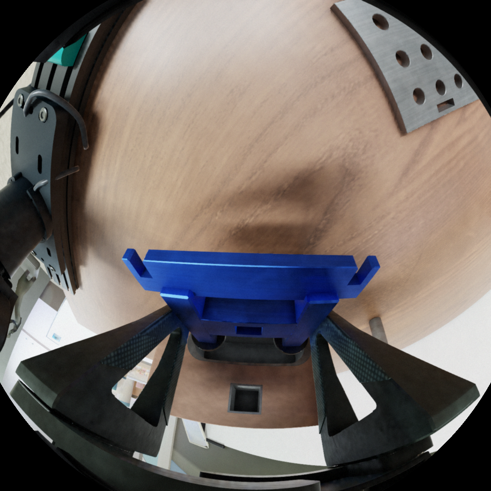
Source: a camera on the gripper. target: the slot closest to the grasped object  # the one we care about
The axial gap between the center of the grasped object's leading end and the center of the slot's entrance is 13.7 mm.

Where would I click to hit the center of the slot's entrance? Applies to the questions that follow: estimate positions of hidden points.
(249, 345)

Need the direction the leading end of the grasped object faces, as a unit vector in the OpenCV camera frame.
[0.02, 0.68, 0.73]

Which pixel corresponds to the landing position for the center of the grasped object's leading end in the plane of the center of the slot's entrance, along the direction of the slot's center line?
(249, 345)

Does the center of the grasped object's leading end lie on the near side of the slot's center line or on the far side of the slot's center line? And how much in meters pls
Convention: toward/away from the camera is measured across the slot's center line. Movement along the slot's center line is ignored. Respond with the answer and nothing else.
far side, 0.0006 m

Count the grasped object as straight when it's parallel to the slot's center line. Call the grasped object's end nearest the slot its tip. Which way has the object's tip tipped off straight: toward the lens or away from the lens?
Away from the lens, by 5°.

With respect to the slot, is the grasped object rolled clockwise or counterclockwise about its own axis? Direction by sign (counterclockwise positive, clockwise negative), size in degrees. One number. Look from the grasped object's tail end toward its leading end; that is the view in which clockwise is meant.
1
